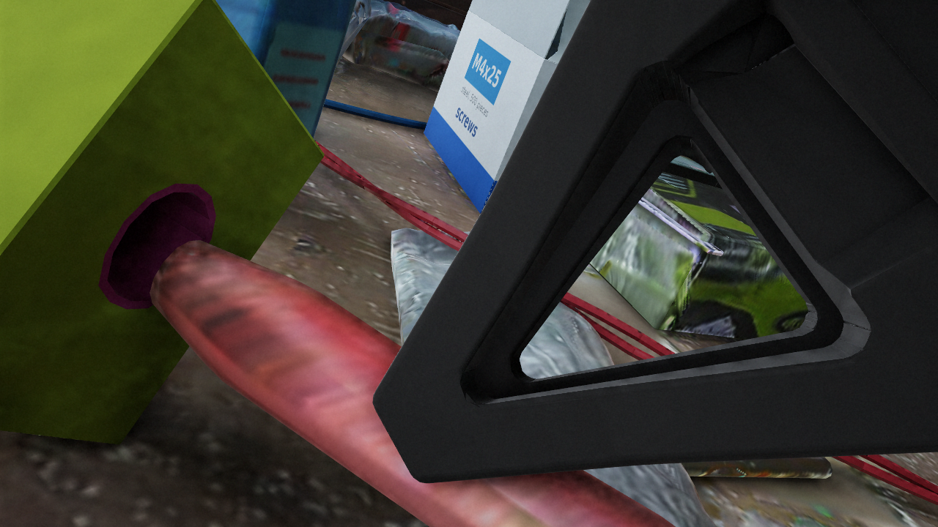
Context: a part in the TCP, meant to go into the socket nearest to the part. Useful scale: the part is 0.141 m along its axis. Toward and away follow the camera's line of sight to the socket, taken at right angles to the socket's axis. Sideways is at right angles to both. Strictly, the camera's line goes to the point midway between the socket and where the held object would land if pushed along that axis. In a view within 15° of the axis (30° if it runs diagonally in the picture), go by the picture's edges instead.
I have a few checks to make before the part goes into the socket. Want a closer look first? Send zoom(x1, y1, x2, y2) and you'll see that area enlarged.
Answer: zoom(0, 10, 490, 500)
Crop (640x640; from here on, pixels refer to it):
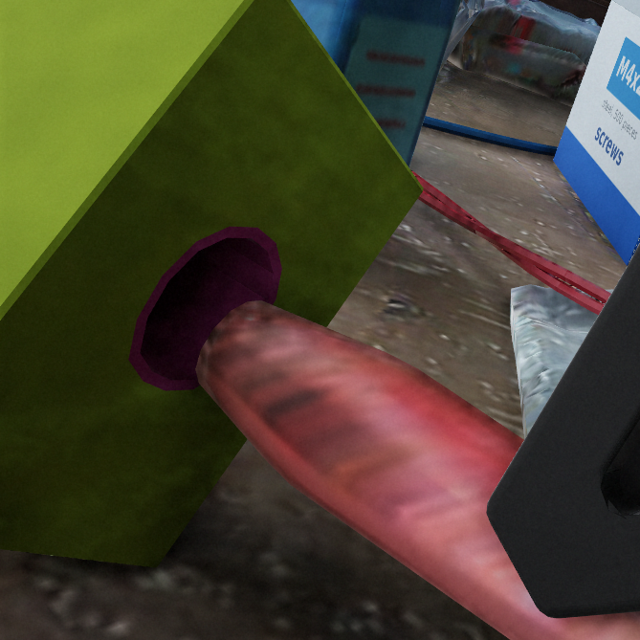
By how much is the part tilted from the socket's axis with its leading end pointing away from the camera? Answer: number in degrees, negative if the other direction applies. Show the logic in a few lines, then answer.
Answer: Leading end at (235,344)
50 mm back along its center line: (535,548)
If it were straight, that would be at (538,539)
The difference has a component of 1.5 px away from the camera
At about 1.85 px/mm, that's 1.5 / 1.85 = 0.8 mm
Its rear end leans asin(0.8 / 50) = 1° that way, so its leading end points towards the camera
Answer: -1
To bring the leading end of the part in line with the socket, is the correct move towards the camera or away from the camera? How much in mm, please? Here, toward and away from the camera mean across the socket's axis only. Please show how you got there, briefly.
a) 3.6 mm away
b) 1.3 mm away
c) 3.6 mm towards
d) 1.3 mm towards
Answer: Leading end at (235,344), socket at (211,310)
Gap along the axis ≈ 5.3 mm
Pushed straight in, it lands at (206,325)
Its miss has a component of 6.0 px away from the camera
Scale that way ≈ 4.57 px/mm
Offset = 6.0 / 4.57 = 1.3 mm
Answer: d
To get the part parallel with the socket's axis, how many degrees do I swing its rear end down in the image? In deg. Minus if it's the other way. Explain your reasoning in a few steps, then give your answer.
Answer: Leading end at (235,344)
50 mm back along its center line: (535,548)
If it were straight, that would be at (538,539)
The difference has a component of 9.5 px down in the image
At about 8.48 px/mm, that's 9.5 / 8.48 = 1.1 mm
Its rear end leans asin(1.1 / 50) = 1° that way, so its leading end points up in the image
Answer: -1
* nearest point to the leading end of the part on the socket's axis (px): (240,328)
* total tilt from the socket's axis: 2 degrees
